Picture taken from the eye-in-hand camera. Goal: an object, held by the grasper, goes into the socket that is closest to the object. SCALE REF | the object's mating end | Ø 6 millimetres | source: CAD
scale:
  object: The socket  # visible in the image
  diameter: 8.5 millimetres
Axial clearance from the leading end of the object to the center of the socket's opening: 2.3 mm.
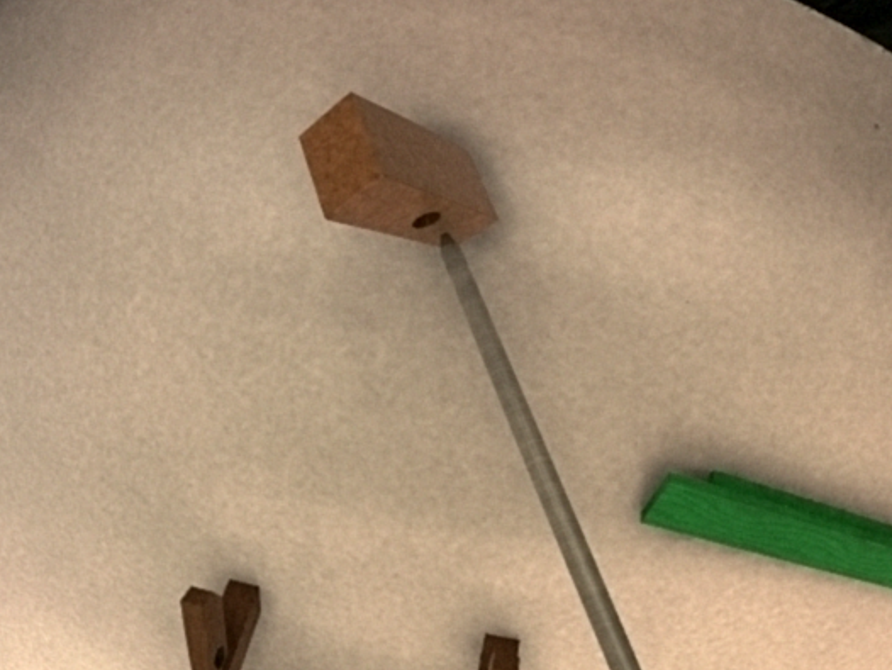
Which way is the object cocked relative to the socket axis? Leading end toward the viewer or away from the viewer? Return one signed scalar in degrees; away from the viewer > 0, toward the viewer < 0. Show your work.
If it were straight, the object would be seen about 66° from end-on
It's seen about 46° from end-on
Its tail end leans 66 - 46 = 20° toward the viewer, so its leading end points away from the viewer
Answer: 20
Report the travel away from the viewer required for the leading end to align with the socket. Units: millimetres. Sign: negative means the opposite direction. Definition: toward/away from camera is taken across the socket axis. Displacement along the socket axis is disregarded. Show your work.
Leading end at (444, 235), socket at (426, 220)
Gap along the axis ≈ 2.3 mm
Pushed straight in, it lands at (441, 228)
Its miss has a component of 13.8 px away from the viewer
Scale that way ≈ 1.47 px/mm
Offset = 13.8 / 1.47 = 9.4 mm
Answer: -9.4
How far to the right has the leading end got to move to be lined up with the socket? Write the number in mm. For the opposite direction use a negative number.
-3.0
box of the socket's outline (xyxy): [411, 211, 441, 228]
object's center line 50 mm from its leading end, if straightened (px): (509, 393)
